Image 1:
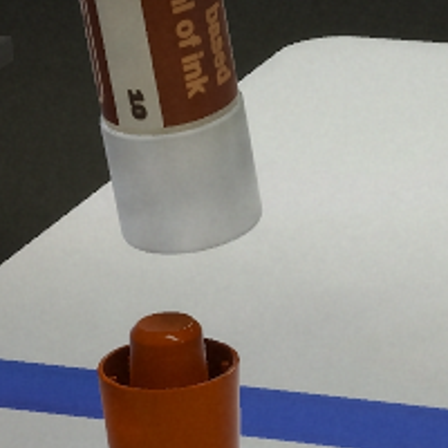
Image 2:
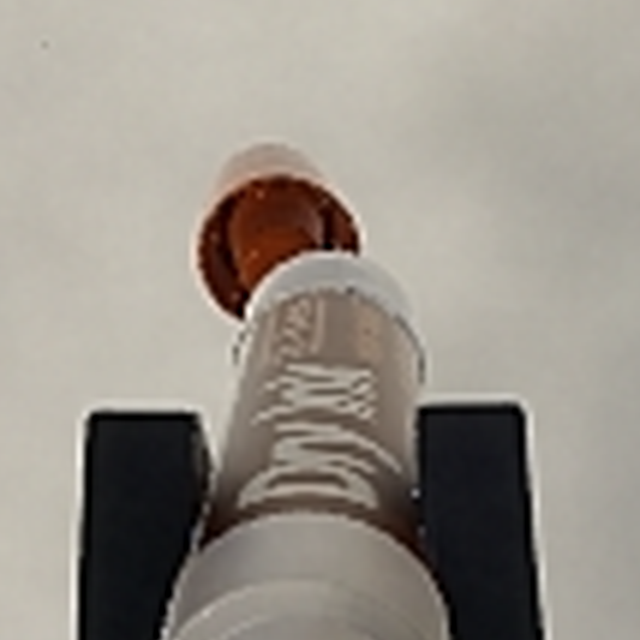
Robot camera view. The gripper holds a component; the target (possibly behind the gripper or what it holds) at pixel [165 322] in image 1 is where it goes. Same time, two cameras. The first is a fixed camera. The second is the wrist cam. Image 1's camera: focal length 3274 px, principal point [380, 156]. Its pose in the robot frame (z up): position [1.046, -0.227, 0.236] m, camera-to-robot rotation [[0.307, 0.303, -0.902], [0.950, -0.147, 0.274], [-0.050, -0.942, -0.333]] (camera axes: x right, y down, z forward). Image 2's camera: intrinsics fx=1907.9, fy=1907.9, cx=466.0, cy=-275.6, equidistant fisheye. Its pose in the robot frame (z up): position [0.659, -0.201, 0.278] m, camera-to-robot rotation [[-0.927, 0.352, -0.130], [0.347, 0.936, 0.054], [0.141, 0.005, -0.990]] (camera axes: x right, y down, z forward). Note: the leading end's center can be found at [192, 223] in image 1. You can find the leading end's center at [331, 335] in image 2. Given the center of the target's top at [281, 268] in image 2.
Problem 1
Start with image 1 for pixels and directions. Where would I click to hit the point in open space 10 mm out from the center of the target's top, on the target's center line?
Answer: [159, 248]
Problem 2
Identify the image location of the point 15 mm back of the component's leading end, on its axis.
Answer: [172, 114]
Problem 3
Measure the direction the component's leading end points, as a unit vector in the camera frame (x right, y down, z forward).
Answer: [0.14, 0.90, 0.41]
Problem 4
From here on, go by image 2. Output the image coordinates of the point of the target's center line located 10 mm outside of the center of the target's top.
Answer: [286, 296]
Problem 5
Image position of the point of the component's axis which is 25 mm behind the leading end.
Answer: [326, 400]
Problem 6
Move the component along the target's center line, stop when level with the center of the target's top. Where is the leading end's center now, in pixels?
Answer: [323, 301]
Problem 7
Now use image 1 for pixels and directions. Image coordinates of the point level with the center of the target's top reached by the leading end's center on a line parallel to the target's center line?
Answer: [198, 308]
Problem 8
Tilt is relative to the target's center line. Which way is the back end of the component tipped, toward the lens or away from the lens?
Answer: Toward the lens
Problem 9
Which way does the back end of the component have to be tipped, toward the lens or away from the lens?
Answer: Away from the lens
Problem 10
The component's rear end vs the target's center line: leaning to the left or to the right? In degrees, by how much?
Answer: 6° left
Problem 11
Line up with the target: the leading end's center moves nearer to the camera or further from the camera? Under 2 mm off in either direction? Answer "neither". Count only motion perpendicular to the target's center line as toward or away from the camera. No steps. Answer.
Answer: Nearer
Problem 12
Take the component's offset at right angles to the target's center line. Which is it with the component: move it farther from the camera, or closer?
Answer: Move it closer to the camera, 4 mm.
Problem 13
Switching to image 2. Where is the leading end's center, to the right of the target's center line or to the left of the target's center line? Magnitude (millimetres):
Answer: 4 mm right
